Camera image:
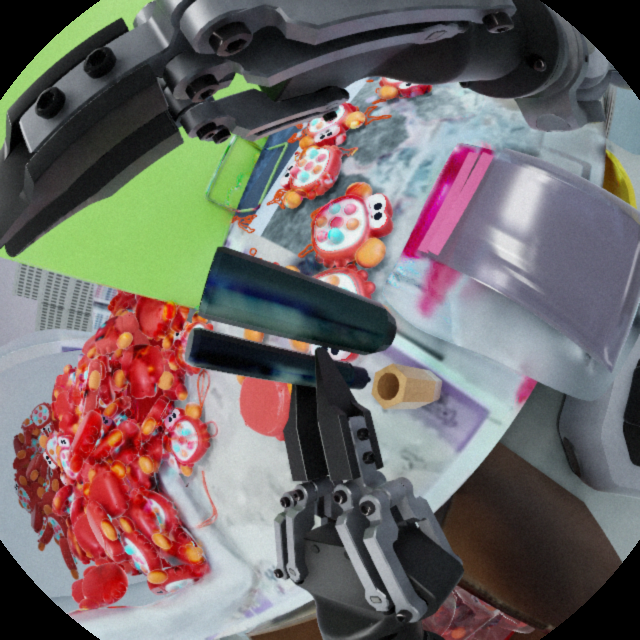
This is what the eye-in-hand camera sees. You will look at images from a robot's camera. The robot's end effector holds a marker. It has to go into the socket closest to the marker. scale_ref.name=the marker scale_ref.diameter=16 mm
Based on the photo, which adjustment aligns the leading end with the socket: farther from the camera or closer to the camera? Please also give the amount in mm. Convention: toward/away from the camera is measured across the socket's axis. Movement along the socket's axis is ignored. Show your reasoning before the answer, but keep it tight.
Leading end at [369, 379], socket at [387, 386]
Gap along the axis ≈ 23.9 mm
Pushed straight in, it lands at [394, 382]
Its miss has a component of 5.6 px closer to the camera
Scale that way ≈ 1.21 px/mm
Offset = 5.6 / 1.21 = 4.6 mm
Final answer: Farther, 4.6 mm
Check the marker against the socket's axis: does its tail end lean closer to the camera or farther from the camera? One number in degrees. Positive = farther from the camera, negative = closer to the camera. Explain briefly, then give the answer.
If it were straight, the marker would be seen about 42° from end-on
It's seen about 41° from end-on
Its tail end leans 42 - 41 = 1° closer to the camera, so its leading end points farther from the camera
Final answer: -1
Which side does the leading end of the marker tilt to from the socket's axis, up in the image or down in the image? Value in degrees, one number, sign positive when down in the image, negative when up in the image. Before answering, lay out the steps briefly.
Leading end at [369, 379]
50 mm back along its center line: [299, 368]
If it were straight, that would be at [298, 369]
The difference has a component of 1.4 px up in the image
At about 2.14 px/mm, that's 1.4 / 2.14 = 0.7 mm
Its tail end leans asin(0.7 / 50) = 1° that way, so its leading end points down in the image
Final answer: 1
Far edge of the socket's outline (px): [377, 385]
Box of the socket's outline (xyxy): [377, 372, 399, 400]
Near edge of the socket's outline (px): [399, 387]
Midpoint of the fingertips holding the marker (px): [309, 351]
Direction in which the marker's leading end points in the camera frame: [0.77, 0.25, 0.59]
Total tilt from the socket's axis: 1°
